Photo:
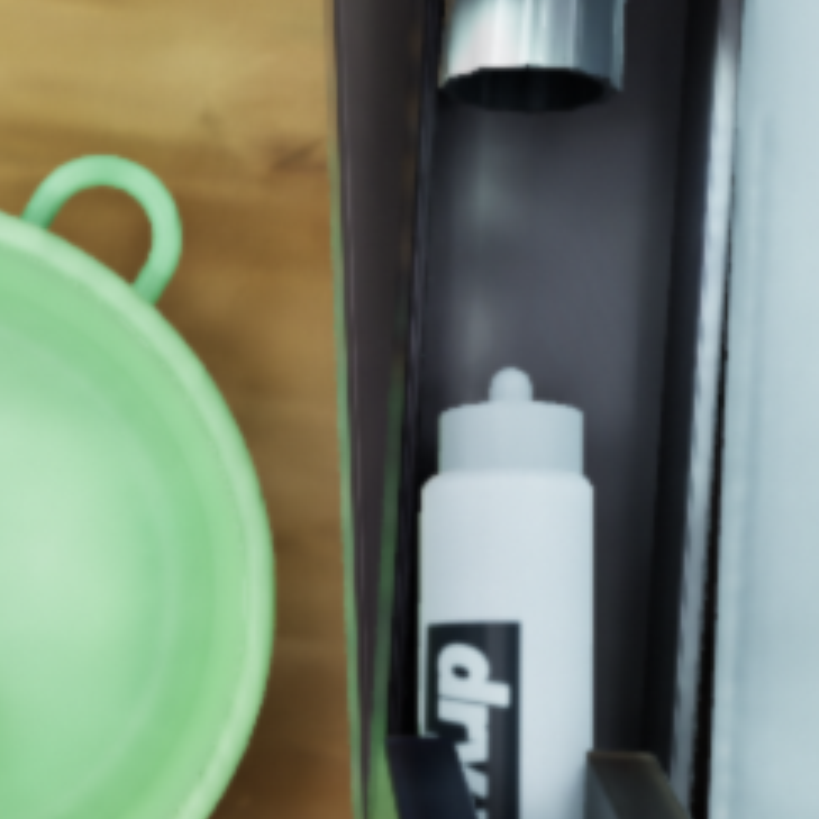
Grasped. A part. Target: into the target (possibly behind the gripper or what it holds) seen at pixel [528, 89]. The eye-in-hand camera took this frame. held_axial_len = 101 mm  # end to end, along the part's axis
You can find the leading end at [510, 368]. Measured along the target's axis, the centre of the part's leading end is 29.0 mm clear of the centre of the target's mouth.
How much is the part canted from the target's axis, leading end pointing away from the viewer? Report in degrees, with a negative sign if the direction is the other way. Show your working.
If it were straight, the part would be seen about 84° from end-on
It's seen about 77° from end-on
Its tail end leans 84 - 77 = 7° toward the viewer, so its leading end points away from the viewer
=> 7

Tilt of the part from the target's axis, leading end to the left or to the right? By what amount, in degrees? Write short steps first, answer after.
Leading end at [510, 368]
30 mm back along its center line: [508, 657]
If it were straight, that would be at [492, 657]
The difference has a component of 16.0 px to the right
At about 9.77 px/mm, that's 16.0 / 9.77 = 1.6 mm
Its tail end leans asin(1.6 / 30) = 3° that way, so its leading end points to the left
=> 3° left
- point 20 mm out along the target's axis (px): [516, 284]
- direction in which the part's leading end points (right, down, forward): [0.02, -1.00, 0.05]
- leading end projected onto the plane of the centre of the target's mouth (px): [528, 81]
